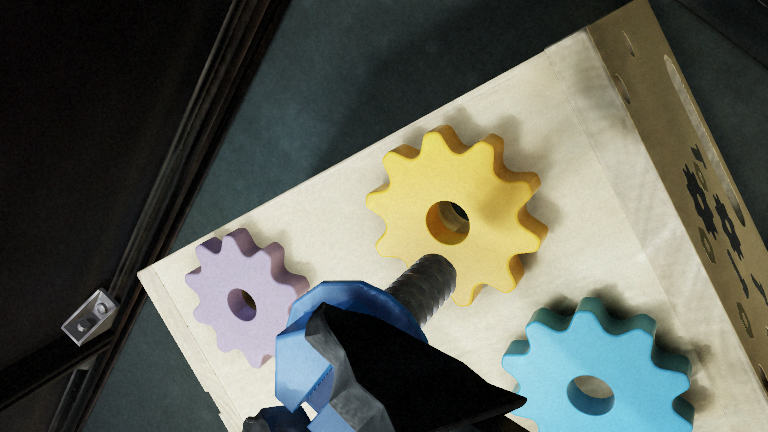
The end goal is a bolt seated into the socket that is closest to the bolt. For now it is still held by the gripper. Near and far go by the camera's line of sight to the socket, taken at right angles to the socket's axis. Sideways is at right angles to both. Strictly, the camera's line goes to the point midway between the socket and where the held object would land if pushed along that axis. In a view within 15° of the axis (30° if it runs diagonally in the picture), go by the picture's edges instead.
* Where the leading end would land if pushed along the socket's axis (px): (461, 246)
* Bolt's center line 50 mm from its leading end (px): (348, 360)
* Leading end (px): (437, 271)
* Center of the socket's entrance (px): (447, 223)
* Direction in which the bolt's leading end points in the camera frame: [0.43, -0.29, 0.86]

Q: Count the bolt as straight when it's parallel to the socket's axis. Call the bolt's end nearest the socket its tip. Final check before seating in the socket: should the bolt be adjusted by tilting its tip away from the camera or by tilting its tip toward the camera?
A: It should be adjusted by tilting its tip 3° toward the camera.
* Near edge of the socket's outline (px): (461, 208)
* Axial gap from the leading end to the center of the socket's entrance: 17.8 mm
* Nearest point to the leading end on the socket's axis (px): (422, 246)

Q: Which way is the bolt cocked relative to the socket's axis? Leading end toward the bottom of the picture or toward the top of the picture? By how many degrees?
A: Down, 1°

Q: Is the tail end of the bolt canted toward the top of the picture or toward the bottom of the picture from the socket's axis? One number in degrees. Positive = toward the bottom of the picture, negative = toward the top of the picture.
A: -1
